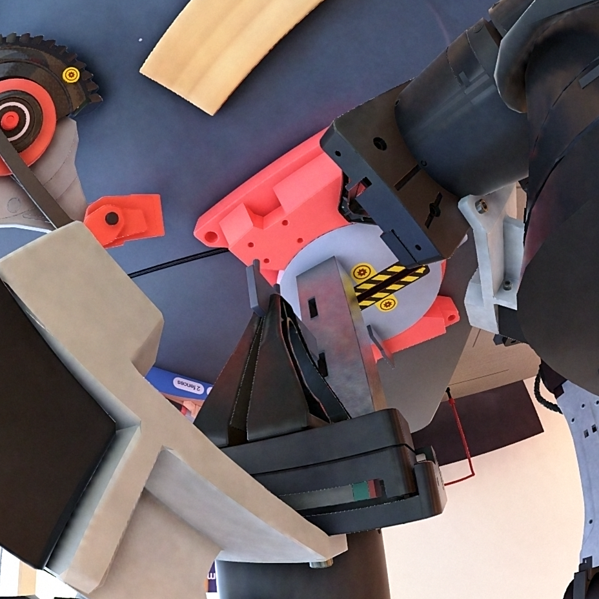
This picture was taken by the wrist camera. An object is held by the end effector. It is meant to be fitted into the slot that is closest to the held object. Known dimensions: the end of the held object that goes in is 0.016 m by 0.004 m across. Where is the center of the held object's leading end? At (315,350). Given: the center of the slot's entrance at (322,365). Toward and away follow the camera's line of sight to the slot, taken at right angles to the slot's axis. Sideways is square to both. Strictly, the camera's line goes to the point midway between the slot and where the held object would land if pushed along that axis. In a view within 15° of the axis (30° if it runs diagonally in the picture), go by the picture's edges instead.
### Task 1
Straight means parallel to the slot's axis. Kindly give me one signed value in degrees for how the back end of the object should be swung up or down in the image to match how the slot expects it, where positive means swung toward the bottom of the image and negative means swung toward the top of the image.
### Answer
+3°

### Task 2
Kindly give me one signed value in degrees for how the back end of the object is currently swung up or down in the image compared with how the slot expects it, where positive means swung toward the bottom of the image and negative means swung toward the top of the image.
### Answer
-3°

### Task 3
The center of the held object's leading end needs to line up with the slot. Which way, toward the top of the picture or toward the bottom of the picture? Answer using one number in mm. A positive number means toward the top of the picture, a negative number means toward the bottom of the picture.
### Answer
-4

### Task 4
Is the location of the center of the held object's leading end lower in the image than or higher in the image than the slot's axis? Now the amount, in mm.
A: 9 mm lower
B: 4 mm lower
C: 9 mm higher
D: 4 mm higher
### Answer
D

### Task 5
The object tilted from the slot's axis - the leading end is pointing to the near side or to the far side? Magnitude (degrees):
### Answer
4° to the far side

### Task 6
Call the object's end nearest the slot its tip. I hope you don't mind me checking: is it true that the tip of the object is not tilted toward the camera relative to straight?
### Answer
Yes
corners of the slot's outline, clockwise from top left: (316,355), (324,351), (328,375), (319,379)
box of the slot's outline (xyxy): [316, 351, 328, 379]
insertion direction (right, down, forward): [0.56, 0.52, 0.64]

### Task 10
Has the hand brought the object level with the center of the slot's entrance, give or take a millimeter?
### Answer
no
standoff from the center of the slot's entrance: 12 mm
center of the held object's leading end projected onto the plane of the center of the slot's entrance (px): (324,359)
